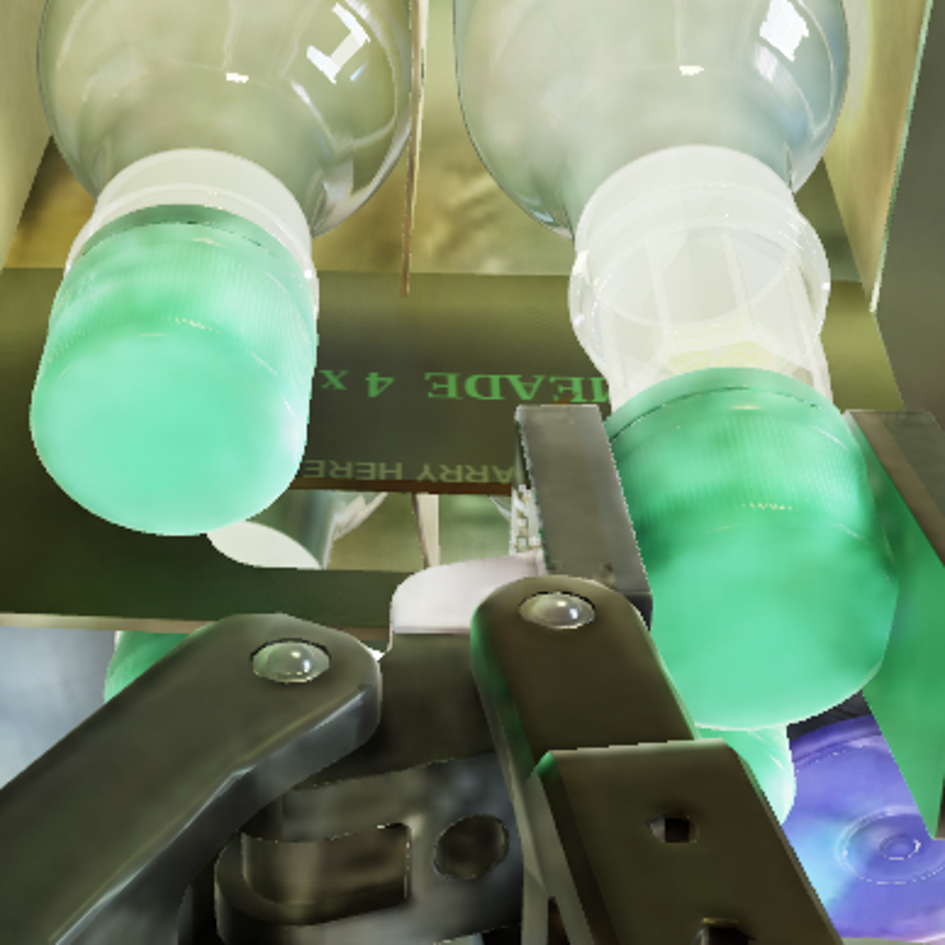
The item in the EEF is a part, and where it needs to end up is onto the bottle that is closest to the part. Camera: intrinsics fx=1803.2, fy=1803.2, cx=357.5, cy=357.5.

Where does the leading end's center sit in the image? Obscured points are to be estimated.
(717, 474)
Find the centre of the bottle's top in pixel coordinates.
(724, 418)
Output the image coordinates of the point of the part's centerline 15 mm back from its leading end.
(742, 586)
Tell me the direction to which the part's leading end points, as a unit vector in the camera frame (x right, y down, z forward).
[0.02, -0.59, 0.81]
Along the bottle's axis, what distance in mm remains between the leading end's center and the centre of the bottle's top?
2.1 mm
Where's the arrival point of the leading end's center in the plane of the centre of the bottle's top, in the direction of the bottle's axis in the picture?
(714, 459)
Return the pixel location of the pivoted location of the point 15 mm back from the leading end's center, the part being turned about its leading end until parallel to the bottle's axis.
(740, 588)
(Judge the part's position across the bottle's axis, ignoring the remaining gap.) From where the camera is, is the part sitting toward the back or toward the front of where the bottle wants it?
back
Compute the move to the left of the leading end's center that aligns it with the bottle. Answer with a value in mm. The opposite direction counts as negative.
-1.6
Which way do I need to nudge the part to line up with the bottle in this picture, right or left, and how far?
Right, 1.6 mm
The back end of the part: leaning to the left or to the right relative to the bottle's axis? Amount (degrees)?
1 degree right
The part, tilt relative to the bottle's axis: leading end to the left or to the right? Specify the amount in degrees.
1 degree left
